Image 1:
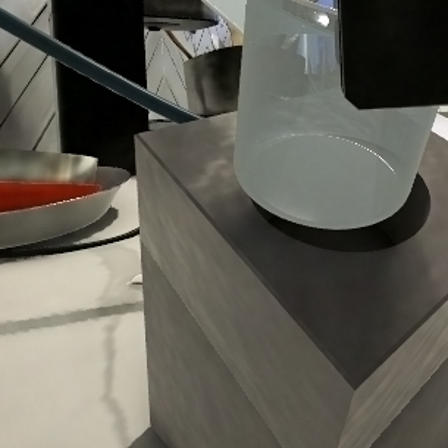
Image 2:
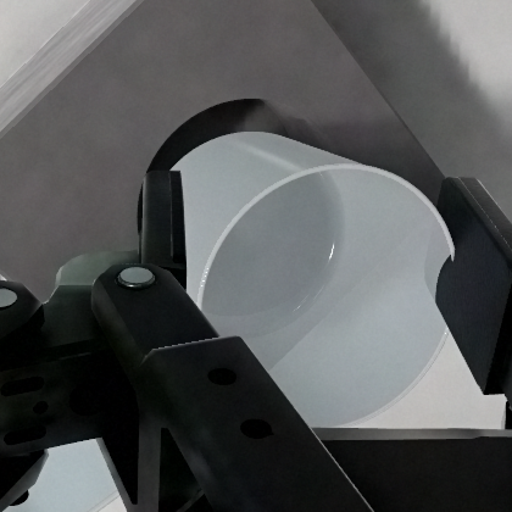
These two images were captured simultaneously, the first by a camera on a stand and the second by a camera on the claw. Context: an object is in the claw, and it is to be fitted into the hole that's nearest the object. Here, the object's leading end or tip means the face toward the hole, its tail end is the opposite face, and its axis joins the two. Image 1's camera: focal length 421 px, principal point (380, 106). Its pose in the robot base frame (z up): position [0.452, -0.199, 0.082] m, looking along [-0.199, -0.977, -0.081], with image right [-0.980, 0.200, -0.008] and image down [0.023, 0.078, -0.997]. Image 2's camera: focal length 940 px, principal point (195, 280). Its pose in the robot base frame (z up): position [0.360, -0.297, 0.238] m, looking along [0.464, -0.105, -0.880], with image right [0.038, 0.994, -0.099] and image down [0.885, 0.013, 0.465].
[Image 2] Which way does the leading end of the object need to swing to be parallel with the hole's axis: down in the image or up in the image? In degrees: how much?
up, 1°
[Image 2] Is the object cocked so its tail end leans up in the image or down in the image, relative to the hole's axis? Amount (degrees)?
up, 1°
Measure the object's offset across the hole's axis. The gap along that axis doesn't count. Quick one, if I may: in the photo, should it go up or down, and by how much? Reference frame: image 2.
Up, 5.0 mm
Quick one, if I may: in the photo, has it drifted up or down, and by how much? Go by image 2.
Down, 5.0 mm
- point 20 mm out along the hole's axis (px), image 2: (281, 236)
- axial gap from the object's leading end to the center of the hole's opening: 1.4 mm
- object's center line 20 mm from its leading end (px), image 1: (338, 105)
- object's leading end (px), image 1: (324, 173)
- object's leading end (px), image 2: (242, 235)
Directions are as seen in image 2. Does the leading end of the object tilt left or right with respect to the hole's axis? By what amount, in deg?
right, 1°
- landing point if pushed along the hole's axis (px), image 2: (240, 234)
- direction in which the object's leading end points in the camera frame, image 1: [-0.23, 0.89, 0.40]
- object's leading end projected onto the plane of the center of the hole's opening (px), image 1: (323, 177)
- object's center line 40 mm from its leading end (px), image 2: (315, 291)
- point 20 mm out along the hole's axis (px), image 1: (356, 115)
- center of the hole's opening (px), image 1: (342, 182)
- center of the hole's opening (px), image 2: (245, 211)
